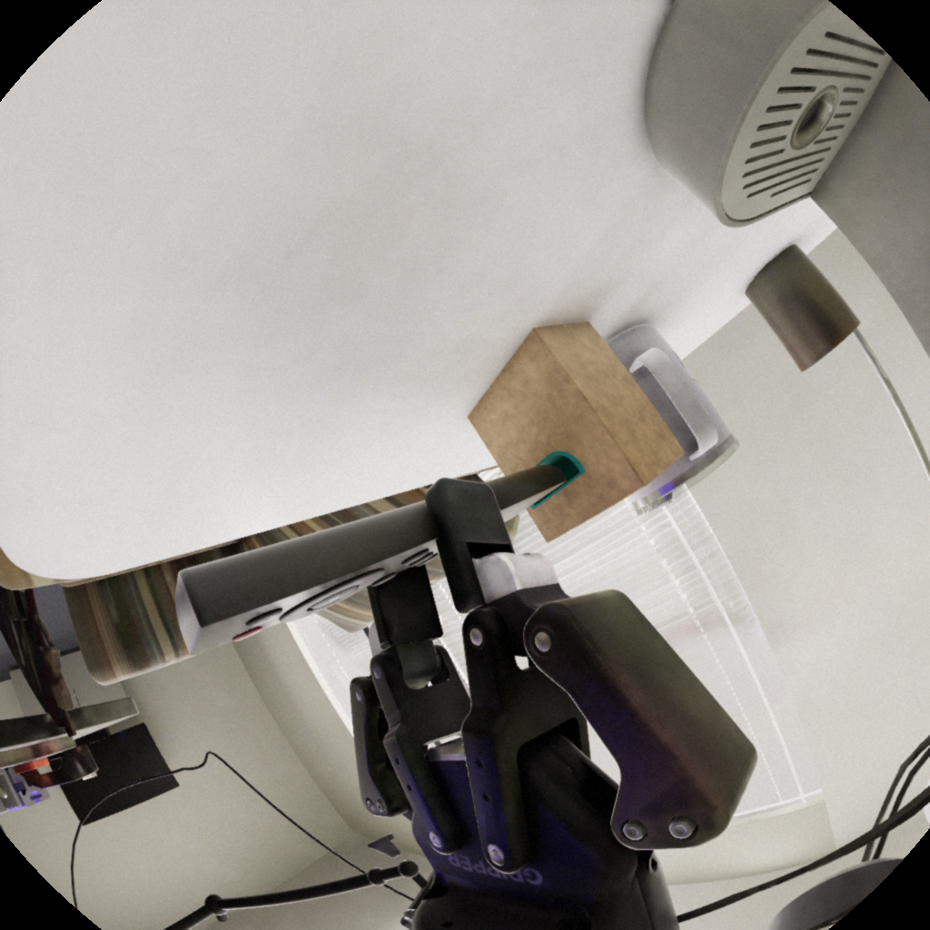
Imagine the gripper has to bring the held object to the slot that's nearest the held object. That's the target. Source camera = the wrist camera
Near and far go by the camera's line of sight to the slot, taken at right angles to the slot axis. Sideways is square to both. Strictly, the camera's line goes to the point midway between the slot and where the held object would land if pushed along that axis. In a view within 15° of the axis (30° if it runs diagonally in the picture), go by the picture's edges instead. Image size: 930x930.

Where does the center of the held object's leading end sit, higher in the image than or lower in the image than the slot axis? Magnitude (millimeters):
1 mm lower
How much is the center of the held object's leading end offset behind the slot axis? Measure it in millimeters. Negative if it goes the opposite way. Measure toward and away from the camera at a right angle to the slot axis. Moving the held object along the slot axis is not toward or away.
1
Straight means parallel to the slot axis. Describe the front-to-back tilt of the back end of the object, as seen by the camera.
Leaning toward the camera
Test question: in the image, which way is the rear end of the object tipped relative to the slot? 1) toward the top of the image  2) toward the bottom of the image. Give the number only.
1
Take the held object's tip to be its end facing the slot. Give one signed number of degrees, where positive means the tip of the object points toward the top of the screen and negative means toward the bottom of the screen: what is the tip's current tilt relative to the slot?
-3
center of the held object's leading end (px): (530, 488)
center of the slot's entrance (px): (547, 477)
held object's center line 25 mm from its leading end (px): (502, 499)
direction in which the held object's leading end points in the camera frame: [0.60, -0.14, 0.79]
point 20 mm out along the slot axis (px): (519, 492)
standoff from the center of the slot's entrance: 13 mm
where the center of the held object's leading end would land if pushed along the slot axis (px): (547, 479)
